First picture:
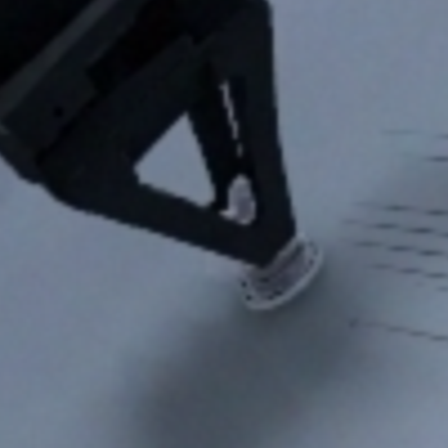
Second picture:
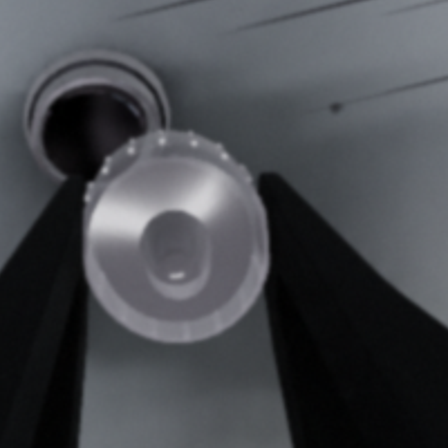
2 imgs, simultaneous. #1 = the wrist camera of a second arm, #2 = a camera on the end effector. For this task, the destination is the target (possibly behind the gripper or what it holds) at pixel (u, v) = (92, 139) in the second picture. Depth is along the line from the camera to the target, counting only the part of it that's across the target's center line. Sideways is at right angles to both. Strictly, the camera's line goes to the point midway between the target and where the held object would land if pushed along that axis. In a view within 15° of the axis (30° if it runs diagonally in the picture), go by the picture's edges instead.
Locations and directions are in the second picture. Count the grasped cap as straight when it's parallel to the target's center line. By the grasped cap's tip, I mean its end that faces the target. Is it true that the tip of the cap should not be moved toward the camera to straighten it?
No

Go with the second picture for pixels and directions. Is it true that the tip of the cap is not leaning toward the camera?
Yes

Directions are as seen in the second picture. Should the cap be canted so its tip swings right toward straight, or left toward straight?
Left

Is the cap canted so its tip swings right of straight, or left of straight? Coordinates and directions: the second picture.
Right

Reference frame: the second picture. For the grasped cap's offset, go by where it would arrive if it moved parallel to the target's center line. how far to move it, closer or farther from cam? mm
closer, 8 mm

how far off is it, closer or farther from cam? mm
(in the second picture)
farther, 8 mm

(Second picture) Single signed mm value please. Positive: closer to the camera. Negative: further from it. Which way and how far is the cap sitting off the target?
-8

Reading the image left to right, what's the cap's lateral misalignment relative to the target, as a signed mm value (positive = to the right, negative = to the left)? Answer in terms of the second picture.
+14 mm
